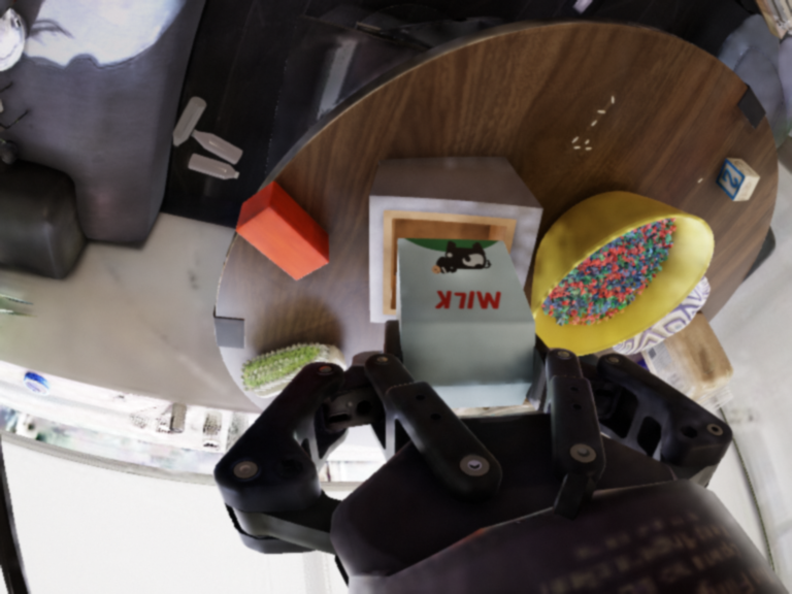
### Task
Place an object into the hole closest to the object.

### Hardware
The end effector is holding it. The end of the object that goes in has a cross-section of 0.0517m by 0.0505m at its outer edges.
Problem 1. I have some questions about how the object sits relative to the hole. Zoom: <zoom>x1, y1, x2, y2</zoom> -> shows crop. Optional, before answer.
<zoom>290, 150, 610, 470</zoom>
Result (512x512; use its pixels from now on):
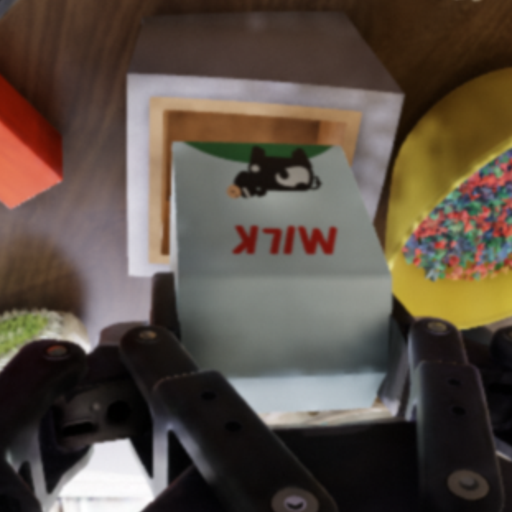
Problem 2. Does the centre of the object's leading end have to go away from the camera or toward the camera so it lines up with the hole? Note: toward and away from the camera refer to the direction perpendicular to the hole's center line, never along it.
toward
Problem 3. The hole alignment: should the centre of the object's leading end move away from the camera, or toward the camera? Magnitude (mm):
toward, 1 mm
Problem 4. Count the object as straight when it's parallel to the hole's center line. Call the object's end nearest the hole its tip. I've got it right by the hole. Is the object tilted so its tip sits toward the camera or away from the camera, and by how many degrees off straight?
Tip toward the camera, 7.7°
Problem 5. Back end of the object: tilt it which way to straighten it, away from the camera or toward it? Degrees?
Toward the camera, 7.7°
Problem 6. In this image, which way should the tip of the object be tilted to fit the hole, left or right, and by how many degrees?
Right, 2.3 degrees
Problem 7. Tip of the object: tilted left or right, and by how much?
Left by 2.3°
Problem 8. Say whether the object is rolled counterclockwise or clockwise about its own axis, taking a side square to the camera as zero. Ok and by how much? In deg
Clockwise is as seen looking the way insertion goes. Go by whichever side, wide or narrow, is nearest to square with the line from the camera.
clockwise, 14.2 degrees
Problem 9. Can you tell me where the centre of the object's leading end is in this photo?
(250, 206)
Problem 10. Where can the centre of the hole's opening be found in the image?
(248, 192)
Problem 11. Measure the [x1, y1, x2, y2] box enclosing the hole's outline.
[159, 109, 348, 263]
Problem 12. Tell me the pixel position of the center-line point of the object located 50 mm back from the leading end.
(271, 331)
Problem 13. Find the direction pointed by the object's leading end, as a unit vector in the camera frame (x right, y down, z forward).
[-0.02, -0.69, 0.72]
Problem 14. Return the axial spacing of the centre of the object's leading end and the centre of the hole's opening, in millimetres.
7 mm
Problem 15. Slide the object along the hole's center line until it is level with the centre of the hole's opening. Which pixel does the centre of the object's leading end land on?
(249, 194)
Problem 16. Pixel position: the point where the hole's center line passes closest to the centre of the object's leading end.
(249, 203)
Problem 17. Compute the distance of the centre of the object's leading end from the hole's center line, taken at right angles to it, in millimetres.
1 mm
